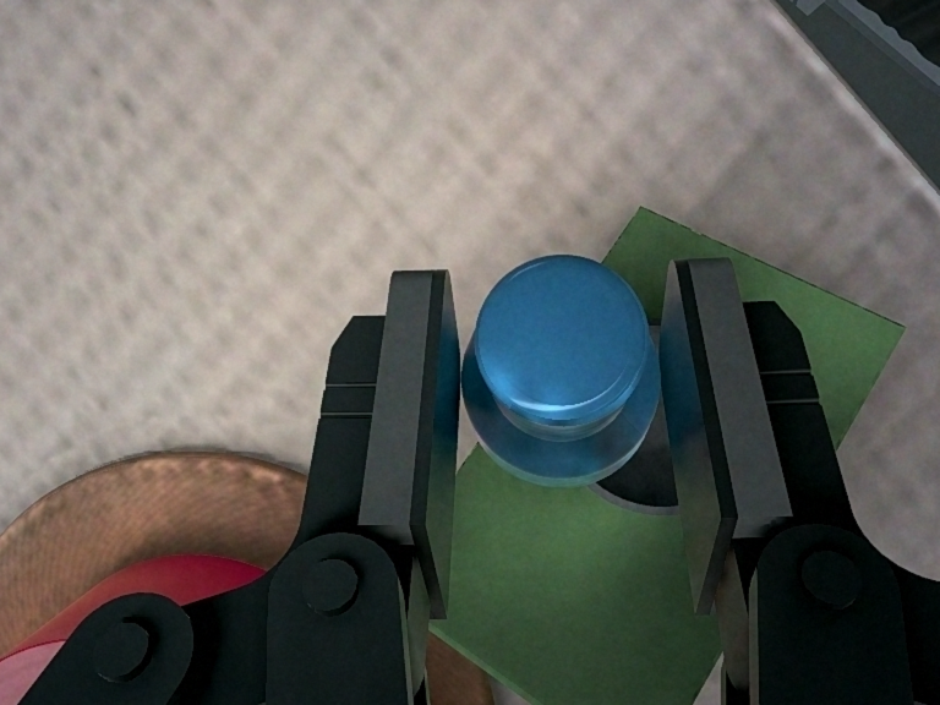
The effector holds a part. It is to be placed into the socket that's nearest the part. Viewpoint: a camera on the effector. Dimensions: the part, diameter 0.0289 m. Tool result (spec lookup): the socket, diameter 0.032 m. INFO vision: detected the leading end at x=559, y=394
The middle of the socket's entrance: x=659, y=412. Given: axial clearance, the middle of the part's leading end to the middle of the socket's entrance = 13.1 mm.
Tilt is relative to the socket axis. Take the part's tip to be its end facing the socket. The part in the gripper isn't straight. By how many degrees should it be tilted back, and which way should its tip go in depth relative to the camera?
15°, tip toward the camera
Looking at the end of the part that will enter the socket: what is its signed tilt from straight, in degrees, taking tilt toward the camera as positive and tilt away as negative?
-15°
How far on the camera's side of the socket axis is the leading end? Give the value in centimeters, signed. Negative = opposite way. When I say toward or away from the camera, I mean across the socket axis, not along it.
0.0
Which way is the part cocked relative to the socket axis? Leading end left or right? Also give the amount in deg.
left, 4°
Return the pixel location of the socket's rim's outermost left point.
x=562, y=421
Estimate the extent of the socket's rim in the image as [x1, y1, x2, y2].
[562, 325, 759, 507]
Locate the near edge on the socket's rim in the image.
x=671, y=506
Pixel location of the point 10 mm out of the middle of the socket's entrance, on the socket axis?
x=659, y=389
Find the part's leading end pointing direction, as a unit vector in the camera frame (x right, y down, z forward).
[0.09, 0.17, 0.98]
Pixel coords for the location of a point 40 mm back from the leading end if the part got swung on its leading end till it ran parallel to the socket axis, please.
x=528, y=267
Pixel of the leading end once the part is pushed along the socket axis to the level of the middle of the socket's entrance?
x=566, y=423
